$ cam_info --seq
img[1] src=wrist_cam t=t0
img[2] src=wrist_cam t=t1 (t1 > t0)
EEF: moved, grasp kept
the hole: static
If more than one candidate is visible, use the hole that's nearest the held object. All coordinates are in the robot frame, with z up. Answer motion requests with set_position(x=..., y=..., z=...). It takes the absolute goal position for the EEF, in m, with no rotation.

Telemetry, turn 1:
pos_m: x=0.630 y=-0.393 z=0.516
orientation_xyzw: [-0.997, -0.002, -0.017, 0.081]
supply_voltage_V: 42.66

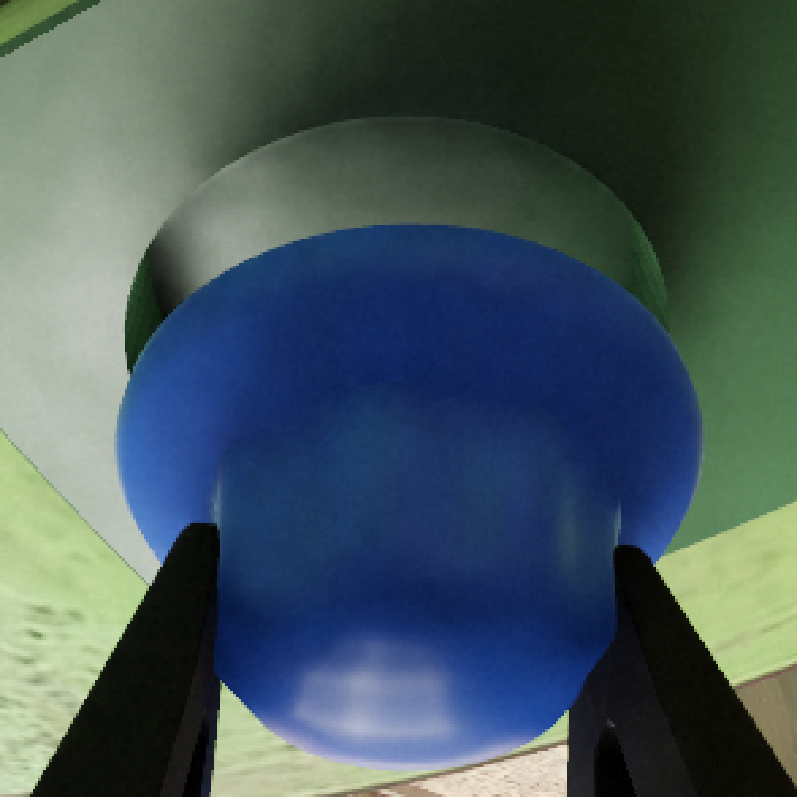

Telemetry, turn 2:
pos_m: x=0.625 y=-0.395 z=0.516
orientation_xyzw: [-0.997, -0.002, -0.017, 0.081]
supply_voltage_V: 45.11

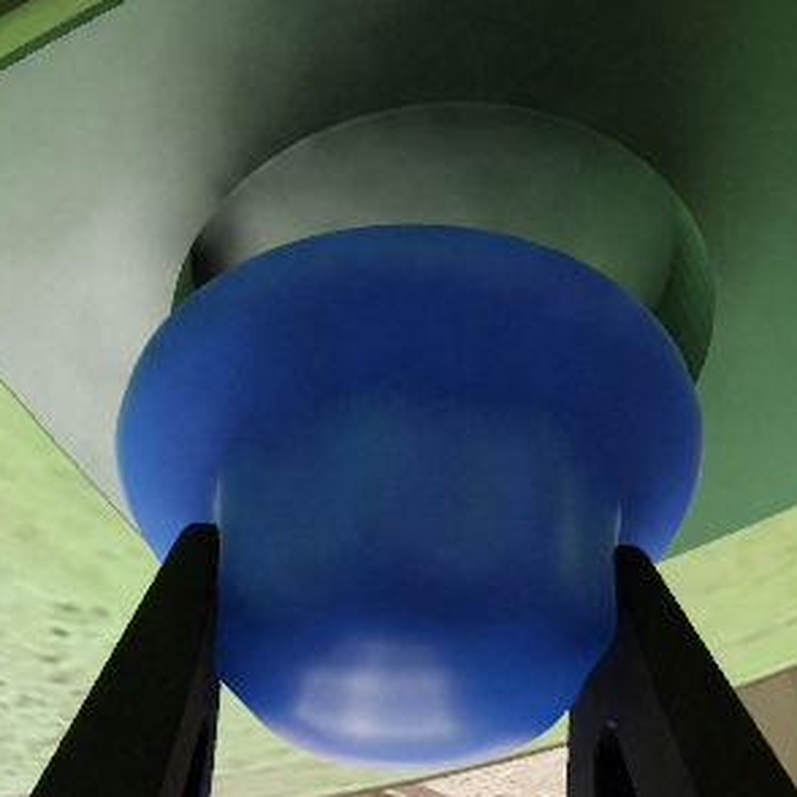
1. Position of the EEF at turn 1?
x=0.630 y=-0.393 z=0.516
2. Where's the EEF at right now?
x=0.625 y=-0.395 z=0.516
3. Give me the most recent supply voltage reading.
45.11 V
